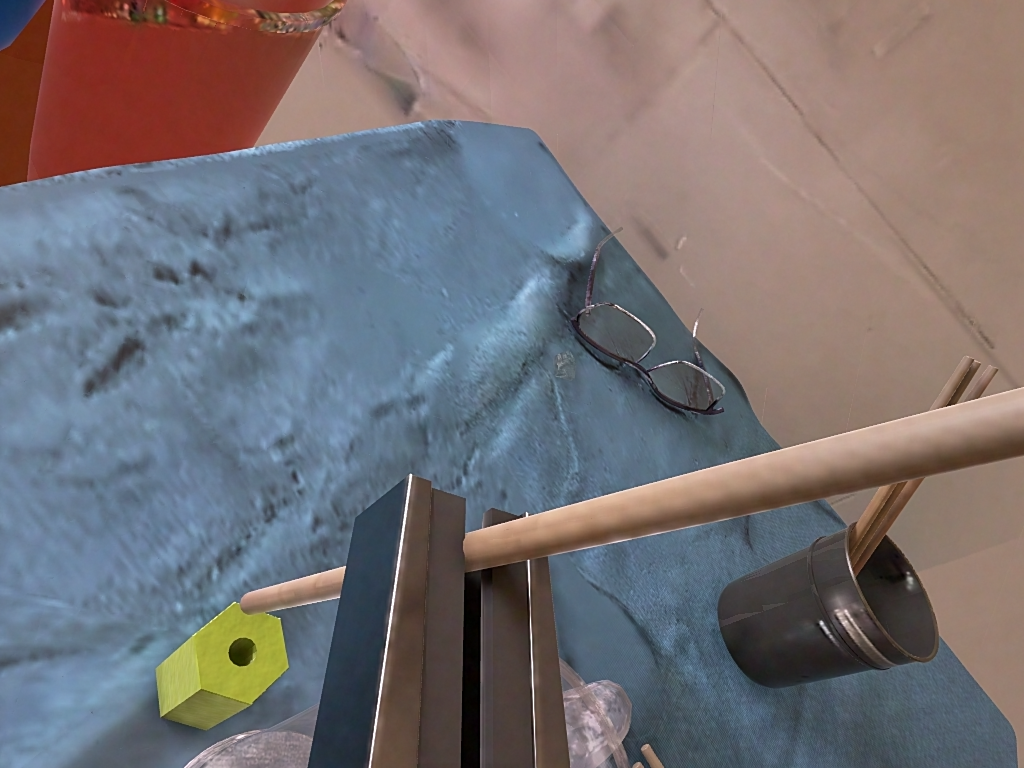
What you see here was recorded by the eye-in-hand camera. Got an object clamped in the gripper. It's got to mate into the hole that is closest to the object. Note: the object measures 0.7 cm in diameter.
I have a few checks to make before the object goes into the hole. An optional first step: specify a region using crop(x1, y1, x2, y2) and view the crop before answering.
crop(160, 530, 310, 680)
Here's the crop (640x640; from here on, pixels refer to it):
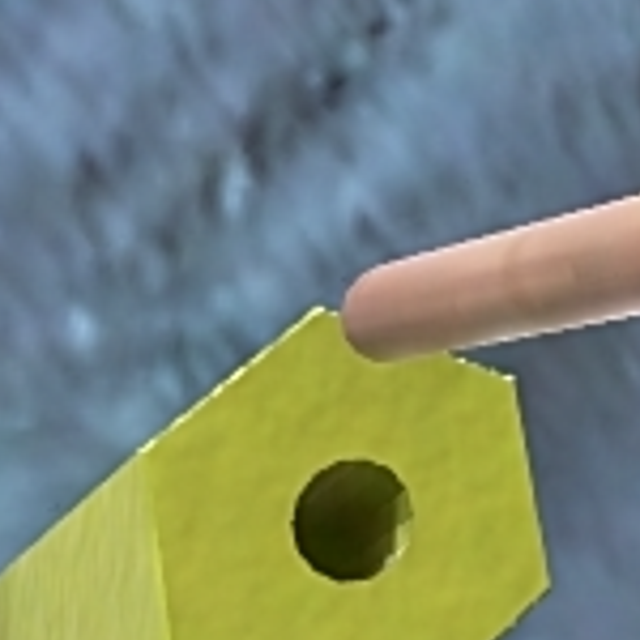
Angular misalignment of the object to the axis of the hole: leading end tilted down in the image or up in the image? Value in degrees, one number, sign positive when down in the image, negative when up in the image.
-12
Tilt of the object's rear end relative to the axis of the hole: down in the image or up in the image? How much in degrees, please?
12 deg down
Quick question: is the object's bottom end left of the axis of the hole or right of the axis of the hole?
Left
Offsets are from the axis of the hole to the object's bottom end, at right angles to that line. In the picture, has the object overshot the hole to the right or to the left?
It has overshot to the left.
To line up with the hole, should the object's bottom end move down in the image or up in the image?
Down
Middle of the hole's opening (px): (353, 519)
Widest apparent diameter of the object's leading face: 103 px
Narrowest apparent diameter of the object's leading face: 92 px
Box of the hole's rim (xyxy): [292, 458, 412, 582]
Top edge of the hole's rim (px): (367, 458)
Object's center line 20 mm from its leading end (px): (479, 292)
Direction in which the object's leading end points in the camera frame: [-0.59, 0.31, 0.75]
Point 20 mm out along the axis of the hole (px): (445, 453)
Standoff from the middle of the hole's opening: 25.1 mm
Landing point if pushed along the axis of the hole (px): (276, 407)
